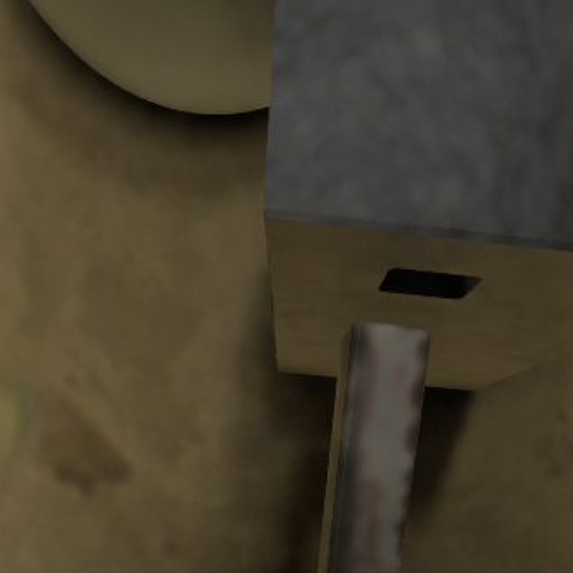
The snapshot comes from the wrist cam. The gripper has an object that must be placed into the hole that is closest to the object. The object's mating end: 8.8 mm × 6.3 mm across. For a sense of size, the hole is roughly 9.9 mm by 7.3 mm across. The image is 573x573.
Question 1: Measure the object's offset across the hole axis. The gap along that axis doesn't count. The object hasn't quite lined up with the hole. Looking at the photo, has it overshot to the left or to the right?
It has overshot to the left.
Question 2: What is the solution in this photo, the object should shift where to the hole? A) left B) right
B
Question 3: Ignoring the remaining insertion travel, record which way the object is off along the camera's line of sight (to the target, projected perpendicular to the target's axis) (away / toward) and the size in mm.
Toward, 1.6 mm
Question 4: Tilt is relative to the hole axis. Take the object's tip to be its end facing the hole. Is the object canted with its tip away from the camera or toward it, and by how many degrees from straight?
Tip away from the camera, 3°
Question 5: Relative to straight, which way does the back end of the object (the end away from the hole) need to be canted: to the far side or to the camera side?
Far side
